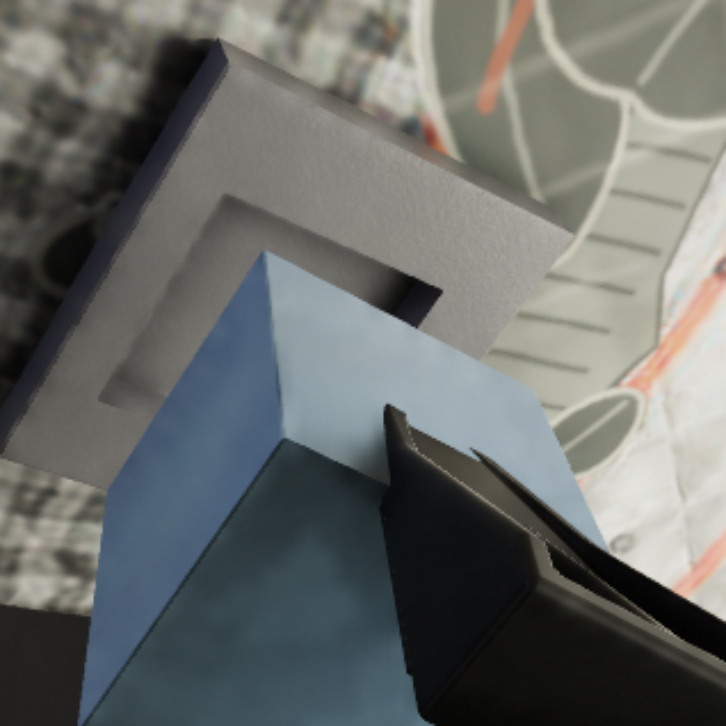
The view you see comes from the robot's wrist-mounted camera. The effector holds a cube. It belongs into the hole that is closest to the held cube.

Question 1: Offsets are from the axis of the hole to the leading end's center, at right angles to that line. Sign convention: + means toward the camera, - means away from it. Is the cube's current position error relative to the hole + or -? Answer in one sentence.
The error is +.

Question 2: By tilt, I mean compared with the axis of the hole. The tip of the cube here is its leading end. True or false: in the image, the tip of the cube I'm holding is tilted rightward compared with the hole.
True

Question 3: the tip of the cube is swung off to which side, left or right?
right

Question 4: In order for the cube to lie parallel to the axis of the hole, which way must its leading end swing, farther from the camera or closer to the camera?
closer

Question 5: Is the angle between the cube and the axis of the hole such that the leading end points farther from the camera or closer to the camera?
farther

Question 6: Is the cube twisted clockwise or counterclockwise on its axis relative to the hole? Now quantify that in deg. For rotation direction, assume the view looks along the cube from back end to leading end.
clockwise, 0.4 deg

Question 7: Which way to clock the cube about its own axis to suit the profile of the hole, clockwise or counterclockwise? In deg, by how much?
counterclockwise, 0.4 deg

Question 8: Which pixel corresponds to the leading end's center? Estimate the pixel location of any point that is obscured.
(319, 440)

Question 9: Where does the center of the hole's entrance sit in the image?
(272, 344)

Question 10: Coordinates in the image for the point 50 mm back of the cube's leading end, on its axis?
(347, 624)

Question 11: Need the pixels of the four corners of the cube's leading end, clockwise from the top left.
(263, 247), (535, 389), (367, 605), (105, 491)

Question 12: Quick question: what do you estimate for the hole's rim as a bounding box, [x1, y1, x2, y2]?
[95, 192, 444, 474]

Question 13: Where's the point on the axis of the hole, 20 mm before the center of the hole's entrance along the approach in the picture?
(289, 395)

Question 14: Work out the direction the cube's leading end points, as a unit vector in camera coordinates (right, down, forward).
[-0.08, -0.42, 0.91]

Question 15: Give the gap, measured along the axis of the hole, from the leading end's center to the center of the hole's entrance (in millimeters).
54 mm

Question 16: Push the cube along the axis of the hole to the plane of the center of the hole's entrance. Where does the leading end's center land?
(266, 293)

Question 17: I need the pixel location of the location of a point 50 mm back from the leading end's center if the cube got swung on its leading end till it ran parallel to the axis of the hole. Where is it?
(392, 641)

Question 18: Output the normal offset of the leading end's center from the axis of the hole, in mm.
15 mm
